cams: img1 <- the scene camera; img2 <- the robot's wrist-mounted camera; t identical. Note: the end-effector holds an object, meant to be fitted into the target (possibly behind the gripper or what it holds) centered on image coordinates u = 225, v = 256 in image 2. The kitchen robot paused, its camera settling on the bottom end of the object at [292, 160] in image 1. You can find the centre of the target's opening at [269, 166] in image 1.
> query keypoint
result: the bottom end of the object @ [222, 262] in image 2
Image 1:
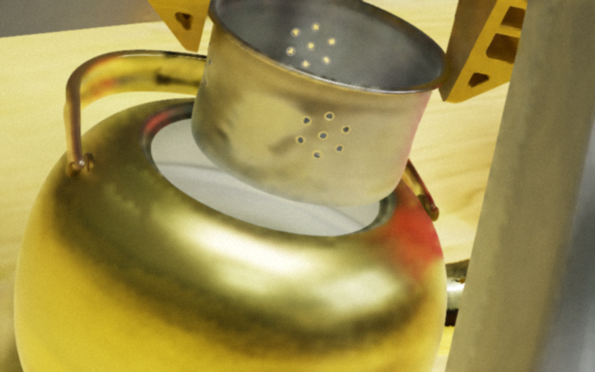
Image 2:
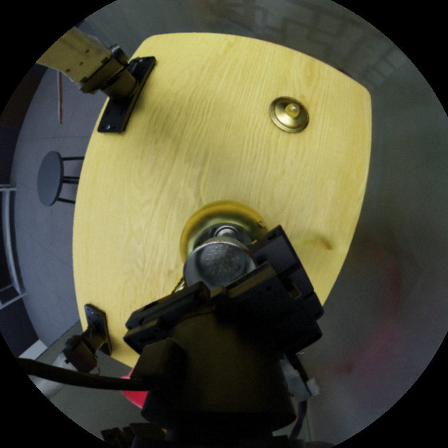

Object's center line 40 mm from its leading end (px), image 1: [327, 40]
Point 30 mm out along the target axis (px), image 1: [296, 77]
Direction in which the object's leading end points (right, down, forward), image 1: [-0.26, 0.86, 0.43]
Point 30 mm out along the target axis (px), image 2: [224, 265]
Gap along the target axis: 2 mm
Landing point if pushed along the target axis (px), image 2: [222, 261]
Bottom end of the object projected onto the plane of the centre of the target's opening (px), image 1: [290, 164]
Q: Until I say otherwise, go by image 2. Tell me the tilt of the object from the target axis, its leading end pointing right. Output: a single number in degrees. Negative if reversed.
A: 0
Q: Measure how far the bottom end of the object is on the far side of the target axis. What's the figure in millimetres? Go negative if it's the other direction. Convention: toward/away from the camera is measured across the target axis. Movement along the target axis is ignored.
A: 7
